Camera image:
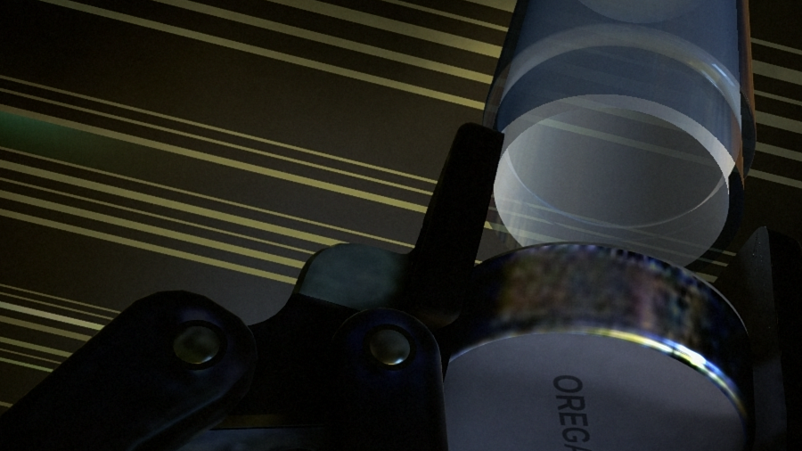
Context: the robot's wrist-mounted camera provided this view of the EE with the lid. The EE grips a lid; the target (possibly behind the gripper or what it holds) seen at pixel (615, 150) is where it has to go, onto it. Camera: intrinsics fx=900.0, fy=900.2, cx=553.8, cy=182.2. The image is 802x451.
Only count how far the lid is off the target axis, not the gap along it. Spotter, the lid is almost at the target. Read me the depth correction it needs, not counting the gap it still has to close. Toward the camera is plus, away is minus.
+11.5 mm
